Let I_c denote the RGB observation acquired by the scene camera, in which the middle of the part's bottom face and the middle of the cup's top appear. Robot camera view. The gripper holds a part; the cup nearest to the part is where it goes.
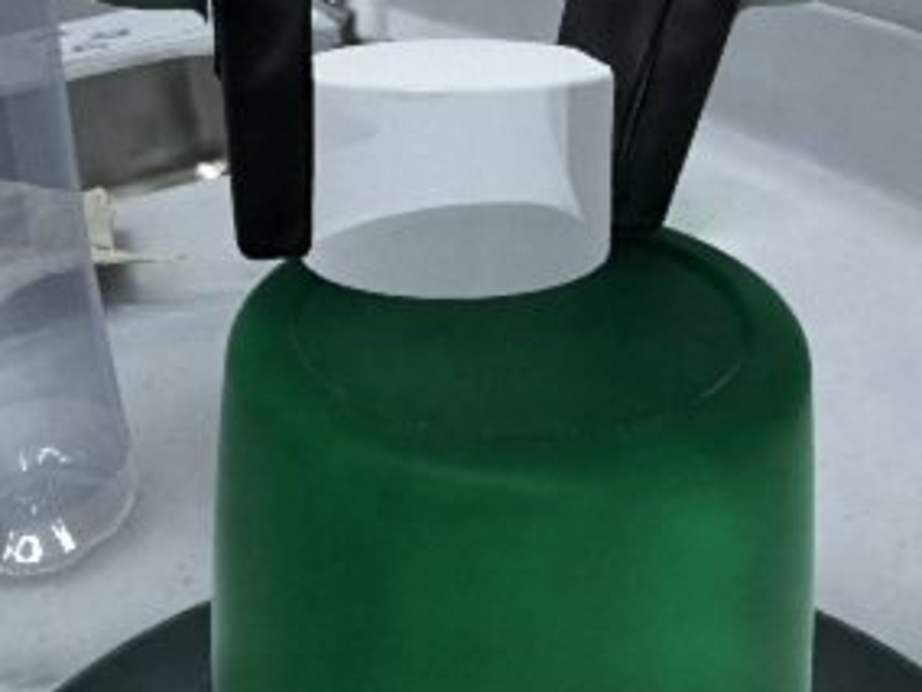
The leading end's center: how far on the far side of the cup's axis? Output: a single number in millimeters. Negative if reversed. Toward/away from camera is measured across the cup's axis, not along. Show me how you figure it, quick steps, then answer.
Leading end at [454, 241], cup at [520, 311]
Gap along the axis ≈ 1.7 mm
Pushed straight on, it lands at [455, 257]
Its miss has a component of 53.7 px further from the camera
Scale that way ≈ 4.81 px/mm
Offset = 53.7 / 4.81 = 11.2 mm
So: 11.2
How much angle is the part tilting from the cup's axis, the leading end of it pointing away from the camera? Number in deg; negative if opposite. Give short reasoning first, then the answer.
If it were straight, the part would be seen about 66° from end-on
It's seen about 71° from end-on
Its rear end leans 71 - 66 = 5° further from the camera, so its leading end points nearer to the camera
So: -5
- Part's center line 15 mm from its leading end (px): [455, 87]
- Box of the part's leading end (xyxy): [300, 199, 609, 298]
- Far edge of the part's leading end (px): [459, 199]
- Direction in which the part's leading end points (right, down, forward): [-0.04, 0.87, 0.50]
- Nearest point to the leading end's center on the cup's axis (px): [520, 294]
